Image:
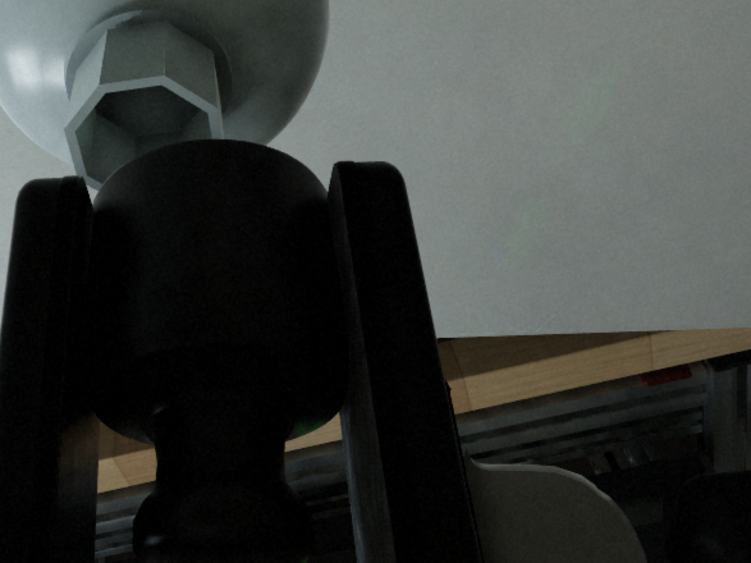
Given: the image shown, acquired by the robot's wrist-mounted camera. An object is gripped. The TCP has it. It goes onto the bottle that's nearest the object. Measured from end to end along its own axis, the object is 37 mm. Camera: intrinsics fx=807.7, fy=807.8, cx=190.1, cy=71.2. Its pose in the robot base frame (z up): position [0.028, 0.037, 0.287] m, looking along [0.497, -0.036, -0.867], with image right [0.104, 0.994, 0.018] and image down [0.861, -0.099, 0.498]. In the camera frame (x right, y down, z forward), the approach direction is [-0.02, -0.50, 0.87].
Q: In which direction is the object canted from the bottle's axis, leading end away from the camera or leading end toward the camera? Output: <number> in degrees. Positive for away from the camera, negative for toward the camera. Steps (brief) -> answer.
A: Leading end at (210, 211)
30 mm back along its center line: (221, 488)
If it were straight, that would be at (224, 444)
The difference has a component of 54.8 px away from the camera
At about 7.2 px/mm, that's 54.8 / 7.2 = 7.6 mm
Its tail end leans asin(7.6 / 30) = 15° that way, so its leading end points toward the camera
Final answer: -15
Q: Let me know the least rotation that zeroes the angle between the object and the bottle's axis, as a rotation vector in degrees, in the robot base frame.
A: [-2, -15, 0]
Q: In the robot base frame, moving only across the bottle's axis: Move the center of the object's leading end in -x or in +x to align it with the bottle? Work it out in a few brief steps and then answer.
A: Move right ≈ -8.1 mm, along [0.11, 0.99, 0.00]
Move away from the camera ≈ 3.2 mm, along [0.99, -0.11, 0.00]
x: -8.1 × 0.11 + 3.2 × 0.99 = 2.3 mm
Final answer: +x
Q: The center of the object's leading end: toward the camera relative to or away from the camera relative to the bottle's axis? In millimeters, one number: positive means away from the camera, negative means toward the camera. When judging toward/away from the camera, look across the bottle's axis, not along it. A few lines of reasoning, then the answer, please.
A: Leading end at (210, 211), bottle at (146, 145)
Gap along the axis ≈ 18.0 mm
Pushed straight on, it lands at (205, 125)
Its miss has a component of 19.5 px toward the camera
Scale that way ≈ 6.08 px/mm
Offset = 19.5 / 6.08 = 3.2 mm
Final answer: -3.2
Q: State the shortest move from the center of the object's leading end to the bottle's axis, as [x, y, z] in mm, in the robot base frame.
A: [2.3, -8.4, 0.0]
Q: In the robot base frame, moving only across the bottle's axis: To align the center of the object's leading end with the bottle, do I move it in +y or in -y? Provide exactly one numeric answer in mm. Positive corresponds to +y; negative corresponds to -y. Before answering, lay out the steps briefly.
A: Move right ≈ -8.1 mm, along [0.11, 0.99, 0.00]
Move away from the camera ≈ 3.2 mm, along [0.99, -0.11, 0.00]
y: -8.1 × 0.99 + 3.2 × -0.11 = -8.4 mm
Final answer: -8.4
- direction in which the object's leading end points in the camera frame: [-0.01, -0.70, 0.71]
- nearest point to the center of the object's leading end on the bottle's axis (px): (141, 233)
